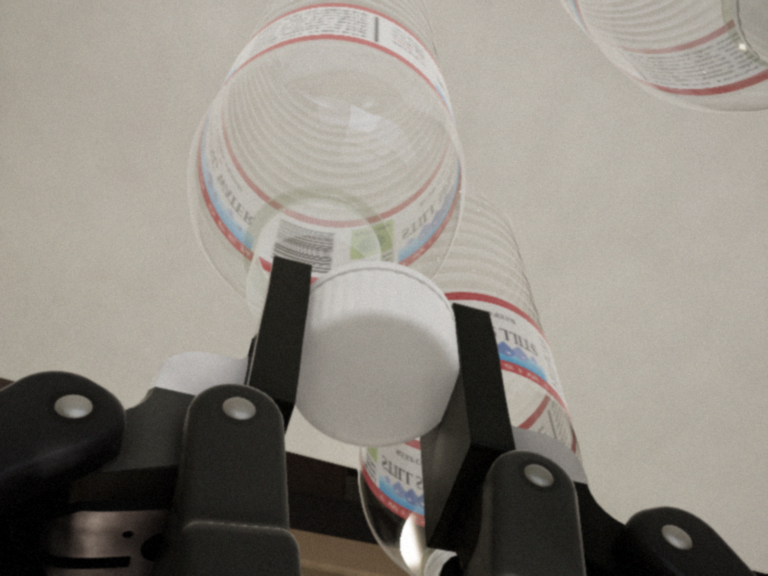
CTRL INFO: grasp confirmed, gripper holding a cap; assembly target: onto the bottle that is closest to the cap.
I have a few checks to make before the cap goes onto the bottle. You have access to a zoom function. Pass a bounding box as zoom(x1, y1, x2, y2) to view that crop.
zoom(130, 70, 580, 520)
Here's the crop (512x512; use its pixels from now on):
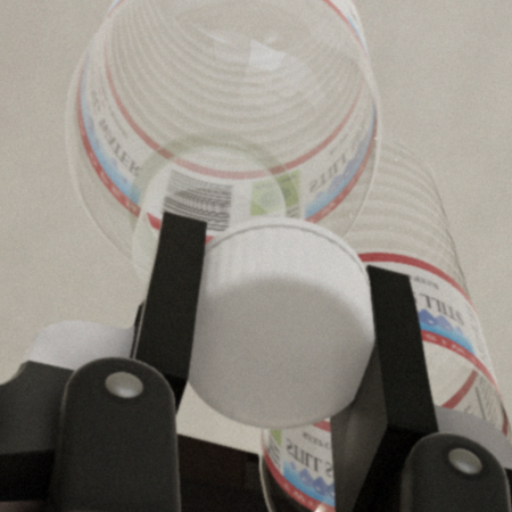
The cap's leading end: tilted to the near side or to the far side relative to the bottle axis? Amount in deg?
0°
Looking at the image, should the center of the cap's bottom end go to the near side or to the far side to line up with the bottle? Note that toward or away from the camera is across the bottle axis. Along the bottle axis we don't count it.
near side
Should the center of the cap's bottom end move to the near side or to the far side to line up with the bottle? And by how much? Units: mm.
0.9 mm to the near side
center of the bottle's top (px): (214,214)
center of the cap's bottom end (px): (277,298)
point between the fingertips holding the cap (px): (269,301)
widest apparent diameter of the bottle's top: 173 px
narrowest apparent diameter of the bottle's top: 151 px
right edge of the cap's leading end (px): (370,305)
